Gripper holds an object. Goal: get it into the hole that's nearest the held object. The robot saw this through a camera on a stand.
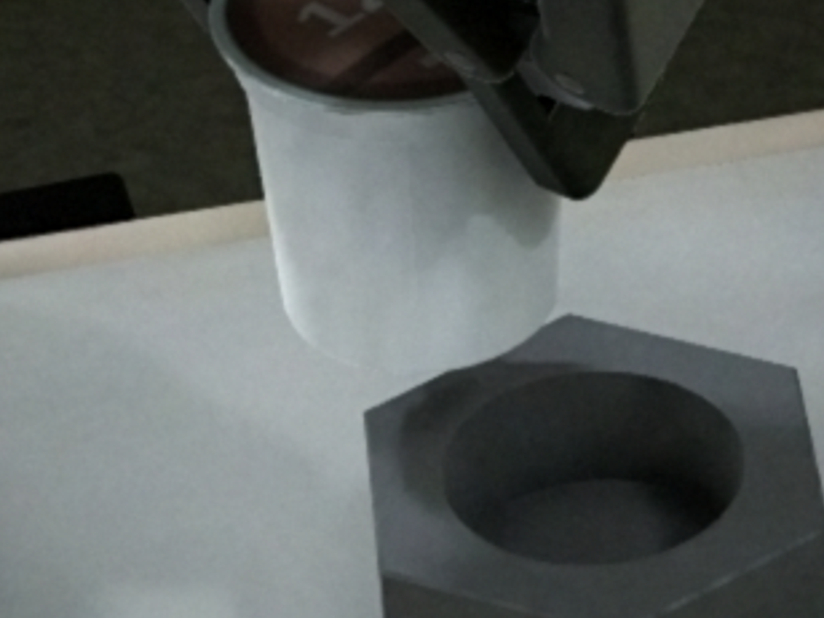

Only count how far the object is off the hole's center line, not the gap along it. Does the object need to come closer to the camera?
Yes.
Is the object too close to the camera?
No.
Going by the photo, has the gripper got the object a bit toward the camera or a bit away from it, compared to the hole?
A bit away from the camera, 15 mm.
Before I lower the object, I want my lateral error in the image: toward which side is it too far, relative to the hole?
The left.
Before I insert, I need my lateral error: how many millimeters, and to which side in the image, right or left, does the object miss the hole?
20 mm, left
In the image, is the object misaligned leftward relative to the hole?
Yes
